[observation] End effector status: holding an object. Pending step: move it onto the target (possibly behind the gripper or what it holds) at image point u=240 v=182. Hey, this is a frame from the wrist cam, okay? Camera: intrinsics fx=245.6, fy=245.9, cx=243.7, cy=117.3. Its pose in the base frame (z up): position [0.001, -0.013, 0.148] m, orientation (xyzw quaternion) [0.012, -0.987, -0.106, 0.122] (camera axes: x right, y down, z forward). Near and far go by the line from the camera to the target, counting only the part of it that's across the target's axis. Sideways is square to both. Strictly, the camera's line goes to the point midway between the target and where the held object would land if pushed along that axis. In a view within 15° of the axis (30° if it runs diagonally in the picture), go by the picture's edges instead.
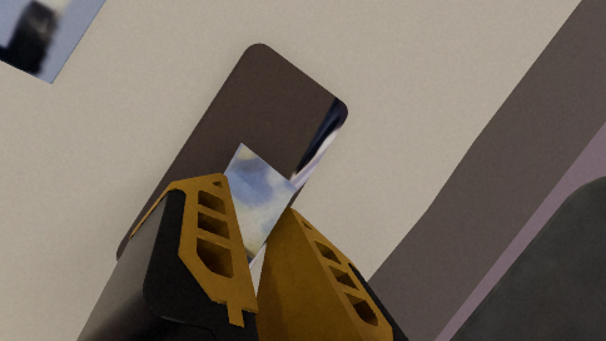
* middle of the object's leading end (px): x=246, y=200
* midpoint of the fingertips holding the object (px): x=252, y=195
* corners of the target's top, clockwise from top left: x=251, y=32, x=356, y=110, x=231, y=301, x=109, y=264
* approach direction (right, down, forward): [-0.24, -0.21, 0.95]
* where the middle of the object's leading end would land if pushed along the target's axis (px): x=240, y=188
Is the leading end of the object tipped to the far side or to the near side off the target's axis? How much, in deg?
far side, 2°
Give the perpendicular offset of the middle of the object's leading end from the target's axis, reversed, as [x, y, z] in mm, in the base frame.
[0.4, -3.4, 0.0]
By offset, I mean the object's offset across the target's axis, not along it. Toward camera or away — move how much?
3.3 mm toward the camera.
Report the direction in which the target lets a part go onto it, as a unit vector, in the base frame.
[0.00, 0.00, -1.00]
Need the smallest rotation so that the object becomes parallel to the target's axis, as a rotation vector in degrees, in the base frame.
[-3, 0, 0]
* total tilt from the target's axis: 3°
